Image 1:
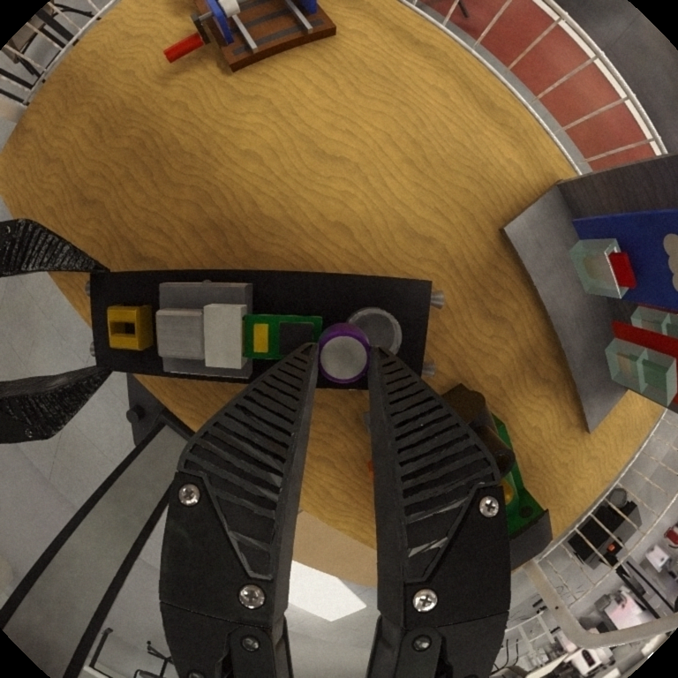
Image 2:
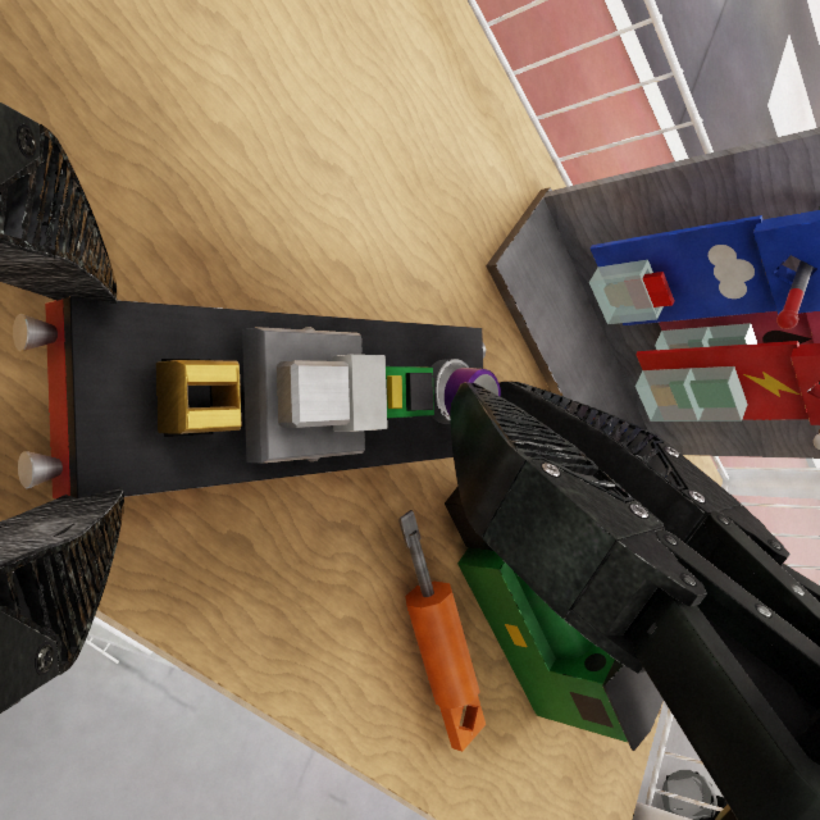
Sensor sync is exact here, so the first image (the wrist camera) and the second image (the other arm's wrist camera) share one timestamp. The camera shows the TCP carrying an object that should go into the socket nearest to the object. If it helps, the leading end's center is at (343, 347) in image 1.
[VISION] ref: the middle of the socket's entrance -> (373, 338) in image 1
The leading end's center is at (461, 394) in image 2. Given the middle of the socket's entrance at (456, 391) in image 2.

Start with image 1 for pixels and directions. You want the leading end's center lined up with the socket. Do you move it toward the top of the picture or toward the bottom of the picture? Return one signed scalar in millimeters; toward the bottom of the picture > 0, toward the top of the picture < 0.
-0.6
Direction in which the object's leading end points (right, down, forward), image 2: [-0.70, -0.09, 0.70]
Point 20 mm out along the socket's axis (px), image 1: (383, 351)
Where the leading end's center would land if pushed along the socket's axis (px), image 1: (341, 340)
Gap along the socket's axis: 11.5 mm
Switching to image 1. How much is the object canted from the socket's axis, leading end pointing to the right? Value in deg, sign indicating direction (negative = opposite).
3
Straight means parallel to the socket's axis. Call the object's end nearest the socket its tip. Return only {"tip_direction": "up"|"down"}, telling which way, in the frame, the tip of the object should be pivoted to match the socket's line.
{"tip_direction": "down"}
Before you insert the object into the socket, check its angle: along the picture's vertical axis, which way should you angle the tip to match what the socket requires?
Down
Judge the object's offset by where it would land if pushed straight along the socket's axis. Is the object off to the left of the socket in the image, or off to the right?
It's off to the left.
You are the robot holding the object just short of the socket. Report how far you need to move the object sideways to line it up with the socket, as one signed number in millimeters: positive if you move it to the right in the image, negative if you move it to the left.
+12.2 mm
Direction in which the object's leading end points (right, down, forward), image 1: [0.01, -0.31, 0.95]
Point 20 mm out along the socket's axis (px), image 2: (503, 389)
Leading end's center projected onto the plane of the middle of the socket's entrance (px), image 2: (434, 395)
